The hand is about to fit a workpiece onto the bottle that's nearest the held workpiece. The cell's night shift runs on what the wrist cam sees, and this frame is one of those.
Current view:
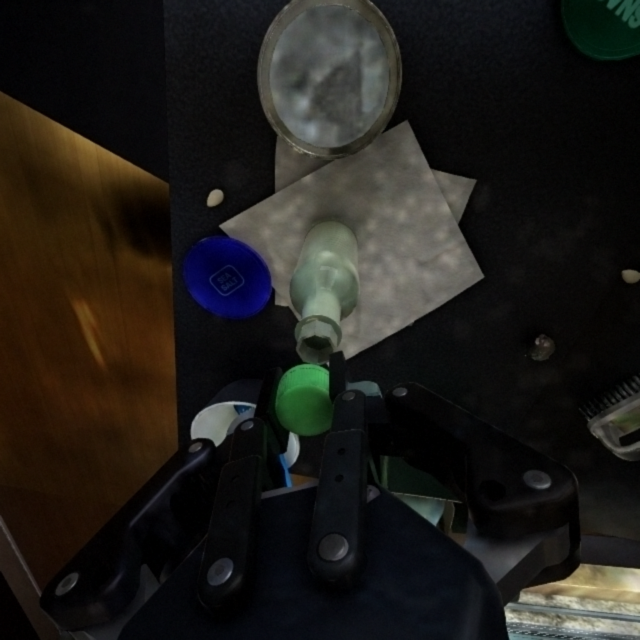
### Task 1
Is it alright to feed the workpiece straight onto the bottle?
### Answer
No. Swing the workpiece's back end 4° left and 11° to the far side, pivoting on its leading end. Shift the workpiece 3 mm to the far side. Then slide it straight on.
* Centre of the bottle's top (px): (316, 349)
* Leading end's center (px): (308, 390)
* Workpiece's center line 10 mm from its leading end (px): (307, 403)
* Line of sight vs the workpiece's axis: 32°
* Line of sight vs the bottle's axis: 37°
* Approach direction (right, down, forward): [0.09, -0.52, 0.85]
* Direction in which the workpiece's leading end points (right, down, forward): [-0.01, -0.37, 0.93]
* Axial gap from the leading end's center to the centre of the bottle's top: 34 mm
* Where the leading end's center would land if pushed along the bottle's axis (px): (315, 345)
